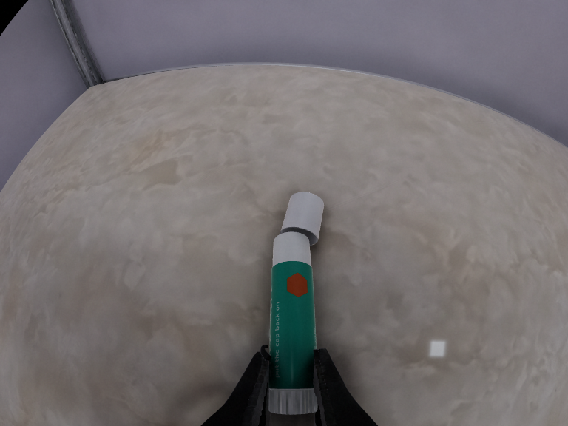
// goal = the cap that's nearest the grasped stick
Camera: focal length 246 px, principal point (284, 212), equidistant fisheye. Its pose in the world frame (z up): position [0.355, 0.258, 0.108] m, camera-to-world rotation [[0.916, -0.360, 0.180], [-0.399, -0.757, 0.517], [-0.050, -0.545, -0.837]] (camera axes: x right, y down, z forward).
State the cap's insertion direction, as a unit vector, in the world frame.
[0.60, 0.80, 0.00]
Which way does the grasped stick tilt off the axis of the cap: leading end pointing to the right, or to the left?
left
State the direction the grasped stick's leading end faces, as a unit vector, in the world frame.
[0.39, 0.91, -0.11]
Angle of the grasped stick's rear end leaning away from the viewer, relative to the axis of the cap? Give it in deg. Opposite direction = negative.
-8
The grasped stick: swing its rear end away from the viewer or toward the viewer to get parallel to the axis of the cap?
away
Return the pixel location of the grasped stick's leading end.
(291, 241)
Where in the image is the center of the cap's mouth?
(299, 236)
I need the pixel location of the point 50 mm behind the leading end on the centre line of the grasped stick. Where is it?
(292, 343)
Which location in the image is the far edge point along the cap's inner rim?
(297, 244)
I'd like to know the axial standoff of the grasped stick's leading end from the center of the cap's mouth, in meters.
0.003 m
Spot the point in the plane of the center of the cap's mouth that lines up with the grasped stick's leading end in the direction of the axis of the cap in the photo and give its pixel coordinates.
(292, 235)
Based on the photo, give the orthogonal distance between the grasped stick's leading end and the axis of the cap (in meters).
0.003 m
